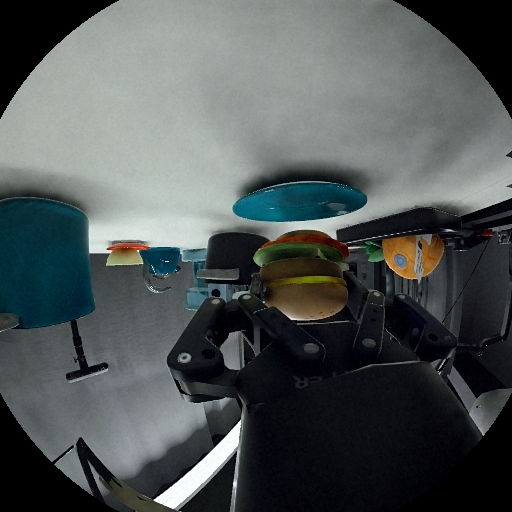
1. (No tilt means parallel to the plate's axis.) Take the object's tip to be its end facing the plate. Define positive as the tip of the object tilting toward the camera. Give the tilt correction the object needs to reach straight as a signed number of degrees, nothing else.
19
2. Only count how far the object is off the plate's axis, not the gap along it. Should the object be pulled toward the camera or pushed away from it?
pulled
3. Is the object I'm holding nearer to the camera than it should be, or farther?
It's farther than it should be.
